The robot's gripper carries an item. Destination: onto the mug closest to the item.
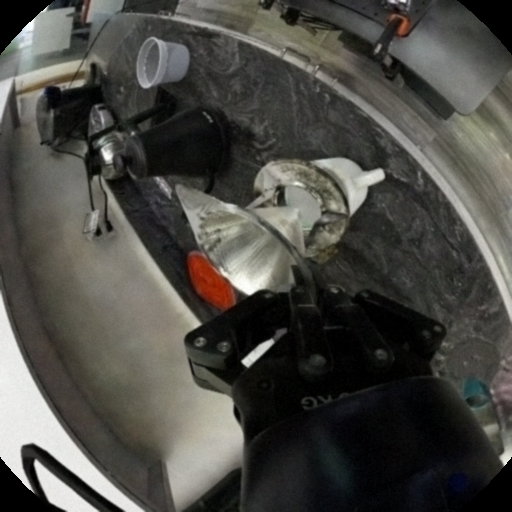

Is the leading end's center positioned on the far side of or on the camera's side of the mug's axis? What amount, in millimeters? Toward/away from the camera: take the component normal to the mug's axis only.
far side, 1.1 mm
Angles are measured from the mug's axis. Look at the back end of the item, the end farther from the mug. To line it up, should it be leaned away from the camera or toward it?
Toward it
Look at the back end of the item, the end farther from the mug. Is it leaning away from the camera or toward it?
Away
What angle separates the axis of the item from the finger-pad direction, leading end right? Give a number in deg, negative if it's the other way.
32
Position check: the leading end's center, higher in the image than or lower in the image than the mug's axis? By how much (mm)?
higher, 1.0 mm
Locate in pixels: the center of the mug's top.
x=315, y=198
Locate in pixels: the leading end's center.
x=298, y=207
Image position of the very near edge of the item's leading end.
x=339, y=185
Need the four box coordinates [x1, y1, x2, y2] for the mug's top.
[284, 161, 351, 233]
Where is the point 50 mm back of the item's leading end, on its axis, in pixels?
x=271, y=239
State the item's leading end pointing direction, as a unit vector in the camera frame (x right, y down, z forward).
[0.56, -0.66, 0.51]
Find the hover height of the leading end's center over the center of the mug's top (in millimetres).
34.3 mm
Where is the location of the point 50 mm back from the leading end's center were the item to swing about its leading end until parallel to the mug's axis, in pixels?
x=267, y=226
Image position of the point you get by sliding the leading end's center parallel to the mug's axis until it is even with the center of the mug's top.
x=314, y=198
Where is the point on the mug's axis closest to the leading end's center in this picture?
x=300, y=208
